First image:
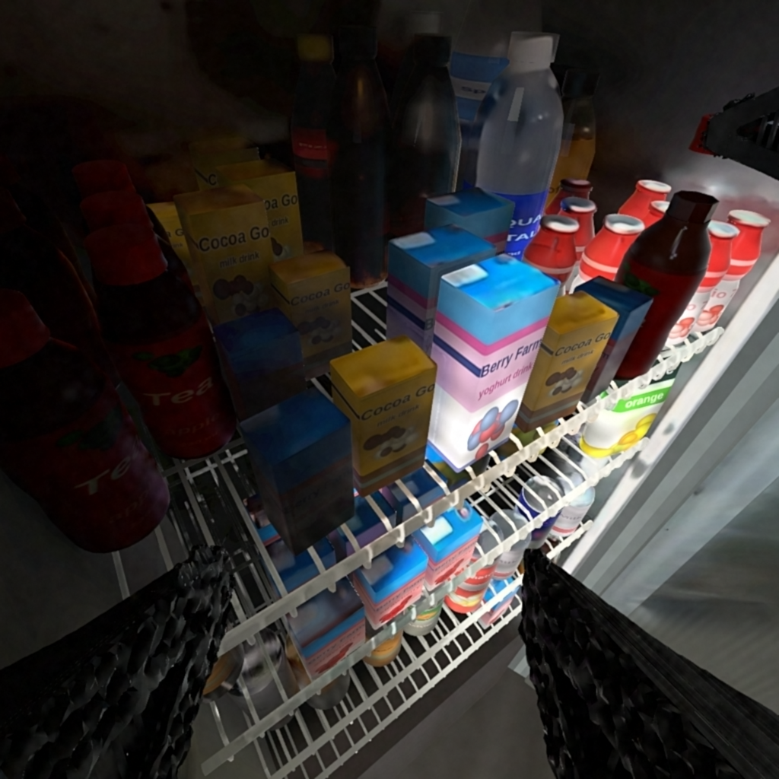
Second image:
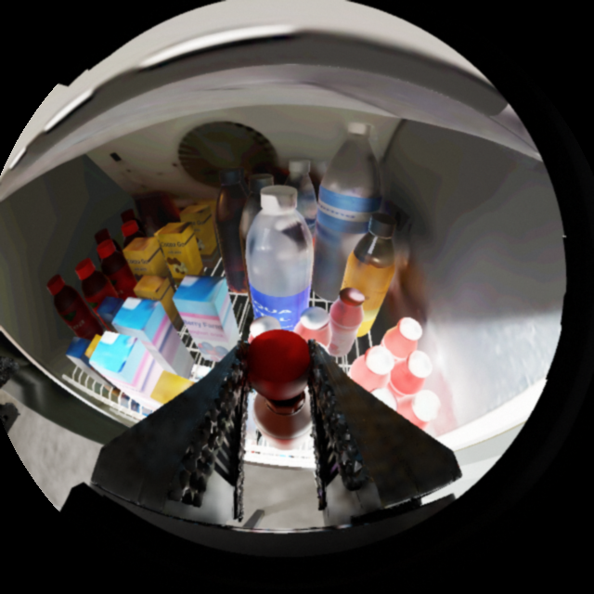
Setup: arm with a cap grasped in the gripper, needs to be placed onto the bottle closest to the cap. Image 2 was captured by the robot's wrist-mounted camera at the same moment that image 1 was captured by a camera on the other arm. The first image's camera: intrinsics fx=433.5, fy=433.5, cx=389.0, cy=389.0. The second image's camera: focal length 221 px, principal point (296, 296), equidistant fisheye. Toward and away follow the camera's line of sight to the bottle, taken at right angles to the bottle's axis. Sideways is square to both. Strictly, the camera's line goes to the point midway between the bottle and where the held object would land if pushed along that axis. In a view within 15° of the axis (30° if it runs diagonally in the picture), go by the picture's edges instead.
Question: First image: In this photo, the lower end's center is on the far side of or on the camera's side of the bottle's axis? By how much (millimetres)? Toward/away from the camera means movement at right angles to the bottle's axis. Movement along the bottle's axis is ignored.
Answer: 2.2 mm to the camera's side

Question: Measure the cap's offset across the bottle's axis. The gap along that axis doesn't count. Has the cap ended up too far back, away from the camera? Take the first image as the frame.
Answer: No

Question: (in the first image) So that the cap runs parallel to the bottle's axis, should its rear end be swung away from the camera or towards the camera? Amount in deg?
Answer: 1° towards

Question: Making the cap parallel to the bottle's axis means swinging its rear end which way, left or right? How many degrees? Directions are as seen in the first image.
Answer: 3° right

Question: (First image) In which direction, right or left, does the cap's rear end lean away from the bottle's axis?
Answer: Left

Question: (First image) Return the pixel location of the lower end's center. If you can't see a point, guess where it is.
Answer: (718, 150)

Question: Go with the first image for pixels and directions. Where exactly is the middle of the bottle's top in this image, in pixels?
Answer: (696, 197)

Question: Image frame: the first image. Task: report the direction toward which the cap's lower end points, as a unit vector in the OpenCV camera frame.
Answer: [0.01, 0.77, 0.64]

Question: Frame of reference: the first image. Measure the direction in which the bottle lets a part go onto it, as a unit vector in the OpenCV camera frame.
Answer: [-0.03, 0.73, 0.68]

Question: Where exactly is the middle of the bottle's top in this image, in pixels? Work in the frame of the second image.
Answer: (284, 389)

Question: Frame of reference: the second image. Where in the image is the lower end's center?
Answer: (279, 371)

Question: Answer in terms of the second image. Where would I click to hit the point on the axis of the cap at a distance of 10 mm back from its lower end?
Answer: (278, 360)

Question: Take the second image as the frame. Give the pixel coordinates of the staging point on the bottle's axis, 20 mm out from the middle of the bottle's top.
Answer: (284, 375)

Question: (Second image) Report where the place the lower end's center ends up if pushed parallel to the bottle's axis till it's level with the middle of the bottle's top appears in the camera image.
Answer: (280, 390)

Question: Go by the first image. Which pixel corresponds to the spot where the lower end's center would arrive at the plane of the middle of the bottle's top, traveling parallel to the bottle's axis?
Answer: (695, 198)

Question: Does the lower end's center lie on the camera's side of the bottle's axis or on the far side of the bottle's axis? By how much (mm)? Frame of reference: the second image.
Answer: 0.2 mm to the camera's side

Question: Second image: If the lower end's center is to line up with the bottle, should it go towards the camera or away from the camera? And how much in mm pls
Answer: 0.2 mm away
